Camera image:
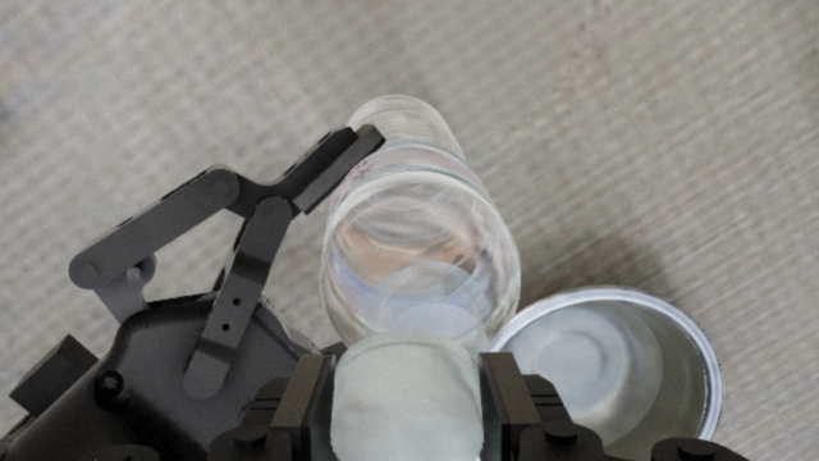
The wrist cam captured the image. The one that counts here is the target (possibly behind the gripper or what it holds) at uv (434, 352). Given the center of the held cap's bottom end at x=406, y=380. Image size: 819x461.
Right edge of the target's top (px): x=489, y=343
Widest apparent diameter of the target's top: 110 px
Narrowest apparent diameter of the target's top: 97 px
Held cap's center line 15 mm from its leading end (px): x=406, y=440
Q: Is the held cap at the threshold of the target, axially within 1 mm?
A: No
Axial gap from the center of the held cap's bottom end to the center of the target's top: 13 mm
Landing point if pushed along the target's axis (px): x=403, y=350
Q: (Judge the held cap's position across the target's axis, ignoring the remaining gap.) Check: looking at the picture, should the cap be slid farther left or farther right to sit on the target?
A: Farther right
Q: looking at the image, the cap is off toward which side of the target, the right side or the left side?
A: the left side
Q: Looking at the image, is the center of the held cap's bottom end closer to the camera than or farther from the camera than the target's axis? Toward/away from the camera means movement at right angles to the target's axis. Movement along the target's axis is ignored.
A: Closer
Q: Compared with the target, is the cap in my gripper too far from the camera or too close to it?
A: It's too close to the camera.
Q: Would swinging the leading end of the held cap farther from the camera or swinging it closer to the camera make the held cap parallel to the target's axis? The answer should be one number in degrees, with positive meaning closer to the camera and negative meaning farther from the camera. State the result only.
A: -19.5
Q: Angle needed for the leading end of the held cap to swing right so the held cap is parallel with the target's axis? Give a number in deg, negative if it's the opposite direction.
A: -6.6
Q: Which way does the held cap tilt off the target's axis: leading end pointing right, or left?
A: Right
